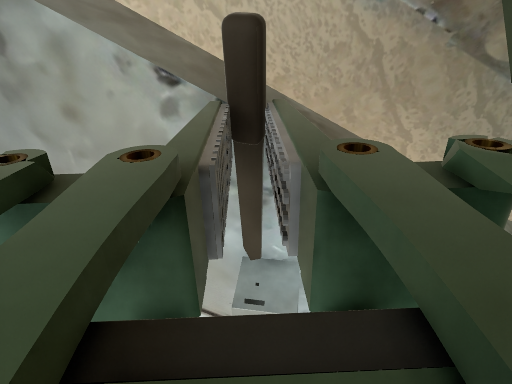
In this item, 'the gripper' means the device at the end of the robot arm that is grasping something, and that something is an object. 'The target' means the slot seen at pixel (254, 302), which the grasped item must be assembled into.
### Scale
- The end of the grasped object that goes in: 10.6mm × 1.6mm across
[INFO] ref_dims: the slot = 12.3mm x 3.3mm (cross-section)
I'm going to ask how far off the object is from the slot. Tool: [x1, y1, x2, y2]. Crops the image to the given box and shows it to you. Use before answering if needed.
[200, 190, 340, 330]
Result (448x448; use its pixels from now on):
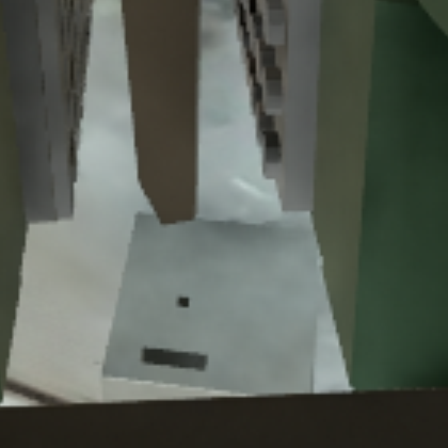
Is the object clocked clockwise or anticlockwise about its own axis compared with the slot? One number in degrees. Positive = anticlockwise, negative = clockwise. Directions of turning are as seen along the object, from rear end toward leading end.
-11
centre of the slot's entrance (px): (173, 358)
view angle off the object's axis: 39 deg
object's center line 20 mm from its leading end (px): (165, 145)
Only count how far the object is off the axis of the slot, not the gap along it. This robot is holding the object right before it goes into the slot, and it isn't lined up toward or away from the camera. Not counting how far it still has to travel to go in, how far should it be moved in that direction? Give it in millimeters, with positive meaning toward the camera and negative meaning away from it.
+10.0 mm
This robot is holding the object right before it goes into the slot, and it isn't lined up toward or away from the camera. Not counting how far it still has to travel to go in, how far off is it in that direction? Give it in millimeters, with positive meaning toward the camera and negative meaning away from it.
-10.0 mm
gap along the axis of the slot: 27.0 mm
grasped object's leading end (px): (168, 223)
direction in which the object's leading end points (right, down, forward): [0.02, 0.78, 0.63]
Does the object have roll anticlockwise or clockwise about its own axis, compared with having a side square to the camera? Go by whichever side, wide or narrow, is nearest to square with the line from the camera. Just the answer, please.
clockwise
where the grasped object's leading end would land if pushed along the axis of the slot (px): (171, 311)
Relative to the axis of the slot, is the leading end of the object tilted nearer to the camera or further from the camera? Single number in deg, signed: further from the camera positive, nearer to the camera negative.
-1
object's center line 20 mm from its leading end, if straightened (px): (164, 146)
